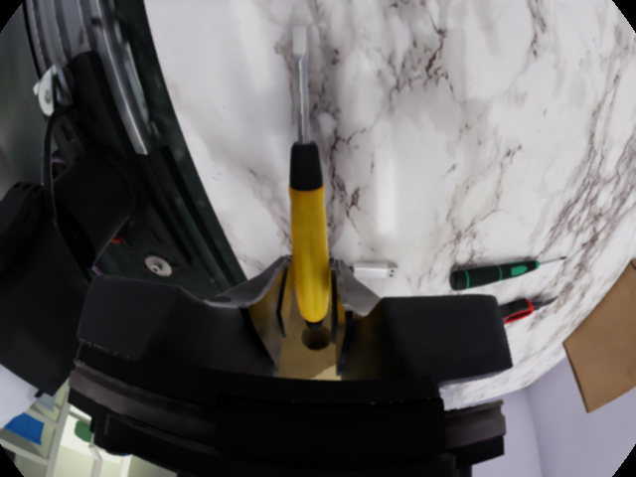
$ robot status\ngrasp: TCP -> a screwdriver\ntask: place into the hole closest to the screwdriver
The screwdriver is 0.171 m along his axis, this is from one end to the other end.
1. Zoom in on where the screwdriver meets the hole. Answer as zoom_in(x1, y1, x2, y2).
zoom_in(270, 240, 410, 380)
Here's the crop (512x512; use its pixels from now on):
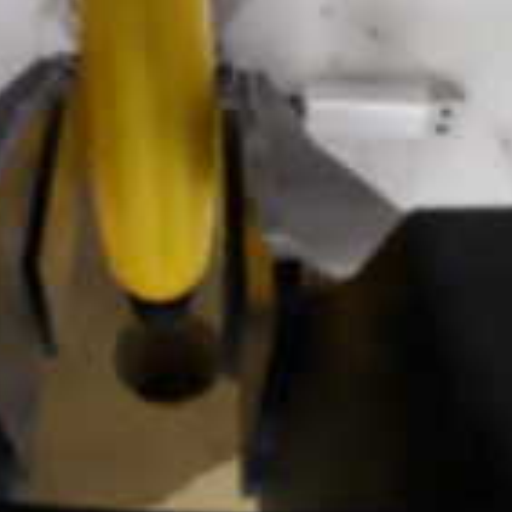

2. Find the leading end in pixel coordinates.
[161, 312]

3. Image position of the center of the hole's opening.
[168, 354]

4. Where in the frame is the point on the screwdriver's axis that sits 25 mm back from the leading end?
[156, 226]

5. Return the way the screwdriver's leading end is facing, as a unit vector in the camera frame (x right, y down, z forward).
[0.03, 0.82, 0.57]

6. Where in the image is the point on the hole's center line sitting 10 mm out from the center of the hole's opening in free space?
[165, 331]

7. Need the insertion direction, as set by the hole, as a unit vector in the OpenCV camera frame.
[0.06, 0.75, 0.66]

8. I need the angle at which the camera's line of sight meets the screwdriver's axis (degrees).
36

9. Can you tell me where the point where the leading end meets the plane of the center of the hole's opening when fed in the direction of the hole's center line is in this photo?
[167, 353]

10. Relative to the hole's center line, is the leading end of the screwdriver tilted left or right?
left

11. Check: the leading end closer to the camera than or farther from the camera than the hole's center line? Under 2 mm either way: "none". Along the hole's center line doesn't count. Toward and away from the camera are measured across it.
none

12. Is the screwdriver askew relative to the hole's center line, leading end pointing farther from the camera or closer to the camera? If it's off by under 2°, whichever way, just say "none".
closer
